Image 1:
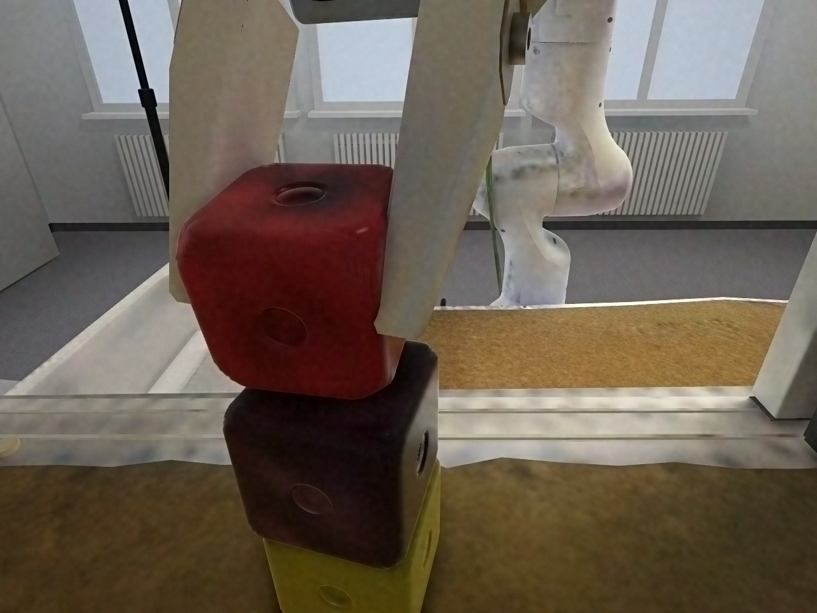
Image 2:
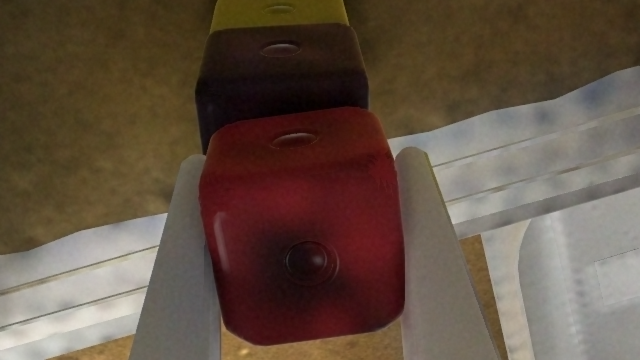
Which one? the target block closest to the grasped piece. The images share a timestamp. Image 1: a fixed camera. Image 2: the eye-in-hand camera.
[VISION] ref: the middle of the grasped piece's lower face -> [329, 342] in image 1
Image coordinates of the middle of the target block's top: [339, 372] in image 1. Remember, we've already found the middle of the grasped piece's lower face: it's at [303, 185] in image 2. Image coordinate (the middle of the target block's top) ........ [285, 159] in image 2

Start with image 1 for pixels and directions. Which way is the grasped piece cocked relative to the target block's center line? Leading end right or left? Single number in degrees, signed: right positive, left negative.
4
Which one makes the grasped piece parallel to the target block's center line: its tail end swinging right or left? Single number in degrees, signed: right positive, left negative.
4
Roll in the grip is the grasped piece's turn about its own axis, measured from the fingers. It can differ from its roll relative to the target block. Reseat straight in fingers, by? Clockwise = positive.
+6°
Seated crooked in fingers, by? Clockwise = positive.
-6°
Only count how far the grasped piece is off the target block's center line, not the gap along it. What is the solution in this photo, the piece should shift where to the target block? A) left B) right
B
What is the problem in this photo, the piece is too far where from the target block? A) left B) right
A
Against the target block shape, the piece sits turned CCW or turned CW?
CCW
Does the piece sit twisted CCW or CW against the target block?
It sits twisted 5° CCW.
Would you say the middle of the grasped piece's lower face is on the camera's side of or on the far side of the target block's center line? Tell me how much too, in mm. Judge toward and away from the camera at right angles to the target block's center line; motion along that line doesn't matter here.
5 mm to the far side
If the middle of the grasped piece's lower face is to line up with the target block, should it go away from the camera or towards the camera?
towards
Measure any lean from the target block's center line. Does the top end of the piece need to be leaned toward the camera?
No
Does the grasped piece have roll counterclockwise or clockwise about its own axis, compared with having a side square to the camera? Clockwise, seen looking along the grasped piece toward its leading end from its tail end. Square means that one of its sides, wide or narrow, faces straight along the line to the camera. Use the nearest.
clockwise
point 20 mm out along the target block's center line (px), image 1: [330, 285]
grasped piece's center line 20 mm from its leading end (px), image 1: [312, 259]
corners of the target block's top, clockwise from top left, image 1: [302, 320], [437, 340], [392, 448], [218, 411]
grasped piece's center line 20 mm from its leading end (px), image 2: [306, 229]
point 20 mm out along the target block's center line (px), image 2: [285, 211]
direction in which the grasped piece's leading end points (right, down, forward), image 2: [-0.04, -0.39, 0.92]
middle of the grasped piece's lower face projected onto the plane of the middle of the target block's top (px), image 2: [303, 174]
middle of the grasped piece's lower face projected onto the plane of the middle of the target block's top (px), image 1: [330, 359]
